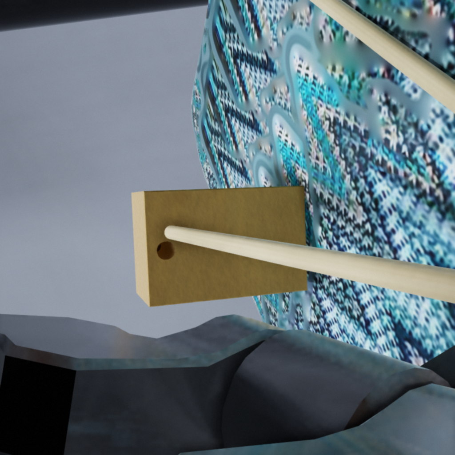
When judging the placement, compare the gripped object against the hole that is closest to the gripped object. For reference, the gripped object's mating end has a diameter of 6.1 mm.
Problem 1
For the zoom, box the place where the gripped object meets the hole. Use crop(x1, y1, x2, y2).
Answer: crop(130, 170, 230, 270)
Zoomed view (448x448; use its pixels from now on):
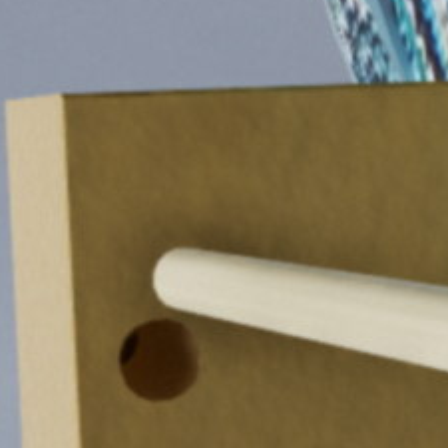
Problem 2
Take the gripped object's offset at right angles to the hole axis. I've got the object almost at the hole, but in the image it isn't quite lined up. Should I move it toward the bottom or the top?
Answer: bottom
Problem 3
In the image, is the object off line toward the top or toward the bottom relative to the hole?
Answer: Toward the top
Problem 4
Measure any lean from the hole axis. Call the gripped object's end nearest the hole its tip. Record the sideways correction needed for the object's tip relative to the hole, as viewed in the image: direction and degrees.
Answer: Right, 11°
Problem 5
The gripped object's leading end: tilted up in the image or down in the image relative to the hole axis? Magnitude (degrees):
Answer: 2 deg up
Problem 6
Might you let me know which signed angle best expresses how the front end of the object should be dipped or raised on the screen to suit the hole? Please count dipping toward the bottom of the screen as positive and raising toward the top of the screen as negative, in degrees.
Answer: +2°
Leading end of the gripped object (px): [177, 277]
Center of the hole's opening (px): [160, 360]
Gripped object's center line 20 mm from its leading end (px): [266, 294]
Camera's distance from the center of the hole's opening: 23.8 cm
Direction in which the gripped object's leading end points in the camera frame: [-0.50, -0.07, 0.86]
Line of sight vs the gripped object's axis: 24 deg
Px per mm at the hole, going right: 9.7
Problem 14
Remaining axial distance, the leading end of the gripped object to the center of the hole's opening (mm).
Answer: Unclear when looking along the axis: about 0 to 21 mm. A side view would settle it.
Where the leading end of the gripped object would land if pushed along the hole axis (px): [157, 272]
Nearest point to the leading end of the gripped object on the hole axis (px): [180, 369]
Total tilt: 11 deg
